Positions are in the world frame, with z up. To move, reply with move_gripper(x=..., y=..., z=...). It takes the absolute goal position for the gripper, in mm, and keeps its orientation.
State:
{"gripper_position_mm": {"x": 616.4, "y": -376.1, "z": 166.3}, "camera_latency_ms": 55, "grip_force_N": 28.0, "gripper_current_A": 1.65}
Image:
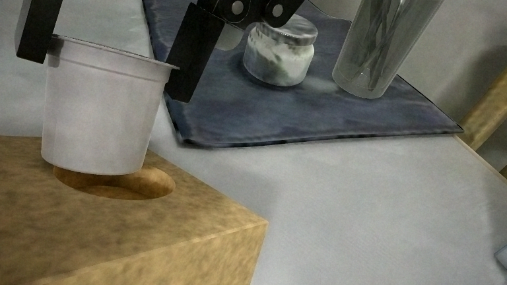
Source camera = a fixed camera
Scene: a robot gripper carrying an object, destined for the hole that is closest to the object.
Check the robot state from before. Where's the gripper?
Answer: {"x": 616.4, "y": -376.1, "z": 166.3}

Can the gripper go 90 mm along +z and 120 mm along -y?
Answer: move_gripper(x=616.4, y=-496.1, z=256.3)
